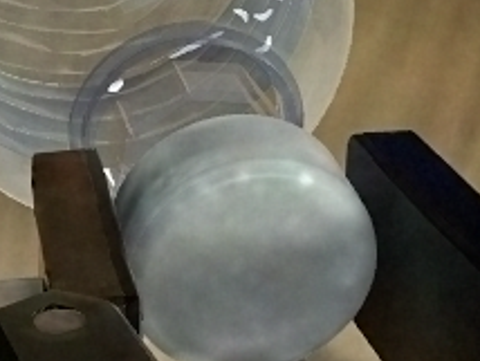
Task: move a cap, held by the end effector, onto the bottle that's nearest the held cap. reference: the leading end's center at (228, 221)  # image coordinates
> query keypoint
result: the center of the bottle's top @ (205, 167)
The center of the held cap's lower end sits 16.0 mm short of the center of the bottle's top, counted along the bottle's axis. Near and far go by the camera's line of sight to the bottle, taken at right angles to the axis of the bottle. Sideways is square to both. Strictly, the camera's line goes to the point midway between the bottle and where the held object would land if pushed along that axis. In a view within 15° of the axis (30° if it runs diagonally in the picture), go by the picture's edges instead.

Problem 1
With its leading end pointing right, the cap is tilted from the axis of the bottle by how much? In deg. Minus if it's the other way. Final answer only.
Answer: 2
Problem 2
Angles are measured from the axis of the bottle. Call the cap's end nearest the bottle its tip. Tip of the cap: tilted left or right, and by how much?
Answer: Right by 2°
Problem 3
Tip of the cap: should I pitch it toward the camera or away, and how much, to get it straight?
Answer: Away, 2°
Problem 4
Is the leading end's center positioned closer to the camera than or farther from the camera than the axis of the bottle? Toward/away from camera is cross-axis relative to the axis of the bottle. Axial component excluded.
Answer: Closer
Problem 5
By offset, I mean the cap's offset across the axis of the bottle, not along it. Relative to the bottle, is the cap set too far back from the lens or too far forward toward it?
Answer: Too far forward toward the lens, 2.7 mm.
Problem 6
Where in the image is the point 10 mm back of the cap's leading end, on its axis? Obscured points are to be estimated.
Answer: (249, 275)
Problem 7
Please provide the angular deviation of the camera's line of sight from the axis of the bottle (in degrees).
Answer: 32 deg
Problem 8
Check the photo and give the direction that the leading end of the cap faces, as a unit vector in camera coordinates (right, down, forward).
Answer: [-0.05, -0.48, 0.88]
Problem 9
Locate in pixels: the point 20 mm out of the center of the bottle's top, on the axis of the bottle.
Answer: (247, 259)
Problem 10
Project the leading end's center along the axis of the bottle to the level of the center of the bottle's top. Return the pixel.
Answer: (195, 150)
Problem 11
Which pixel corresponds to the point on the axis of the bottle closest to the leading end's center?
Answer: (238, 239)
